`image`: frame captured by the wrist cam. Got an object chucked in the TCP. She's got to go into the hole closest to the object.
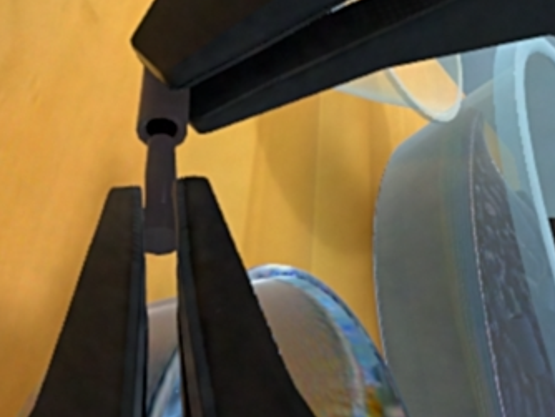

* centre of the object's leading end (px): [161, 143]
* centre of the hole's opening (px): [161, 131]
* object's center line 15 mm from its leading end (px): [159, 234]
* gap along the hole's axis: 1.1 mm

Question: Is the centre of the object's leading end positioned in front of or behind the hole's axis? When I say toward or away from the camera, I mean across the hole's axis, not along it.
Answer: behind

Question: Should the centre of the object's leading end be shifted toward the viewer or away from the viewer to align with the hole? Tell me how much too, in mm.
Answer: toward, 1.5 mm

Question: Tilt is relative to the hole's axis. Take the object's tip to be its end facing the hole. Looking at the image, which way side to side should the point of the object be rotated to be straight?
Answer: Right

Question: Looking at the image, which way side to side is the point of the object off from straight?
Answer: Left

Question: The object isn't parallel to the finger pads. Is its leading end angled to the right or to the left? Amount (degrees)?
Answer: right, 3°

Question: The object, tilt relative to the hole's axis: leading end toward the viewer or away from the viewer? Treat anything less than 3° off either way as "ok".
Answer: ok
